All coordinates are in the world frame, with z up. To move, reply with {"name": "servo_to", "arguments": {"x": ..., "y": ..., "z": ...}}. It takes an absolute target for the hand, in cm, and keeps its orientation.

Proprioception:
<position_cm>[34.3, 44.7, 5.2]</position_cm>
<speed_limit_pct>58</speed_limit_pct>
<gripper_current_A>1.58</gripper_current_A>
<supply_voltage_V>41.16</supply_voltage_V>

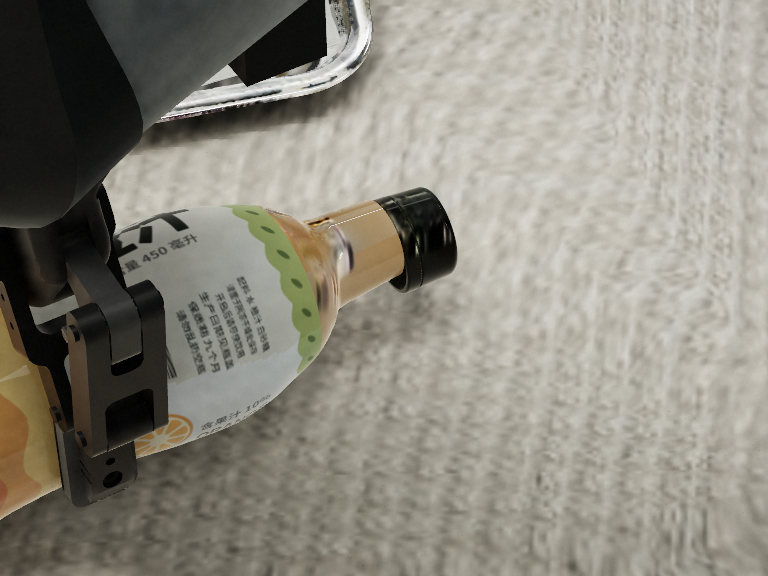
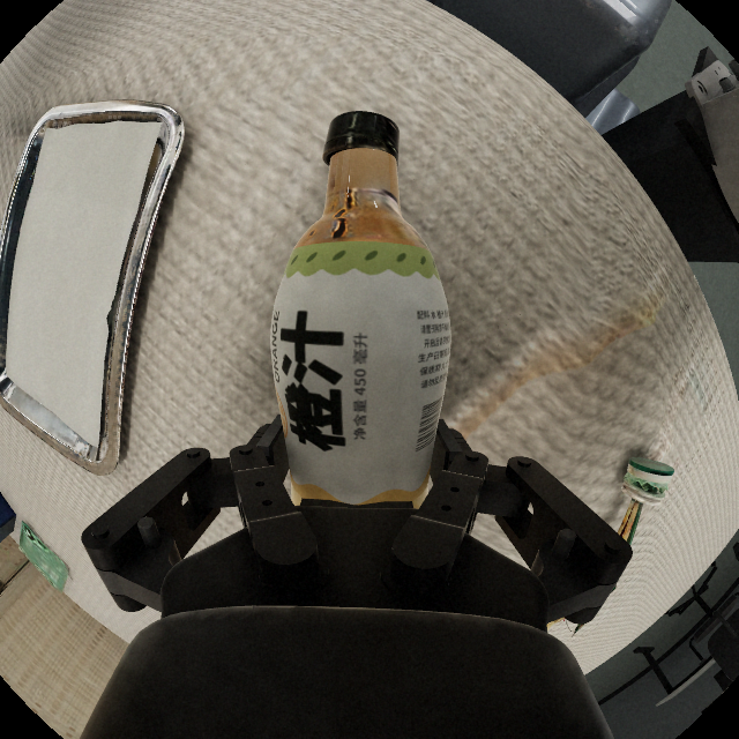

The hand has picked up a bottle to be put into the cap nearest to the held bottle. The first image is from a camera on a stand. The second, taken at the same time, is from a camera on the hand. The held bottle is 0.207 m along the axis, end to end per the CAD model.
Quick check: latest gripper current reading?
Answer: 1.58 A
